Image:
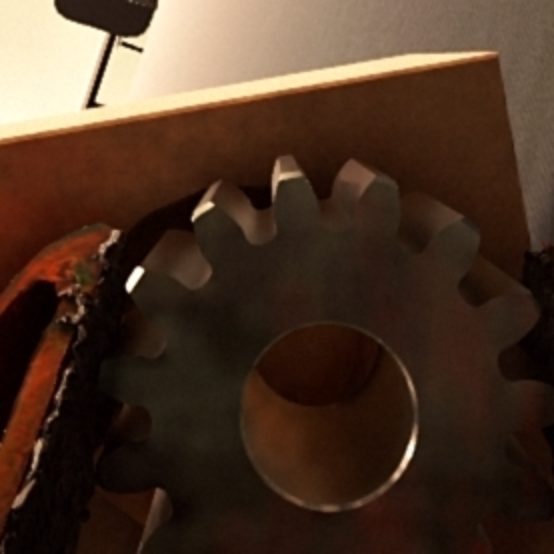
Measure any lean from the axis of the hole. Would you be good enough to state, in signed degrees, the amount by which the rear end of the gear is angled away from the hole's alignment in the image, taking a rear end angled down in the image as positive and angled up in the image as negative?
-2°

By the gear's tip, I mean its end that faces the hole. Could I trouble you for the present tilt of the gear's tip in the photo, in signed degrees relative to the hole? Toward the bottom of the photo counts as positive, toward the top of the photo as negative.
+2°

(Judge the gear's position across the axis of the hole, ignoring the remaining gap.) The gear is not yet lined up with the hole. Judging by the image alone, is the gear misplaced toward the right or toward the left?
Toward the right

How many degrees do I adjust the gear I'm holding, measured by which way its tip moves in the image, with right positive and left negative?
-14°

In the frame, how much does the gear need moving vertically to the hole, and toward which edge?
5 mm, toward the bottom edge

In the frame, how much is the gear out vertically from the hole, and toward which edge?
5 mm, toward the top edge

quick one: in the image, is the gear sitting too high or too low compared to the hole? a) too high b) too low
a
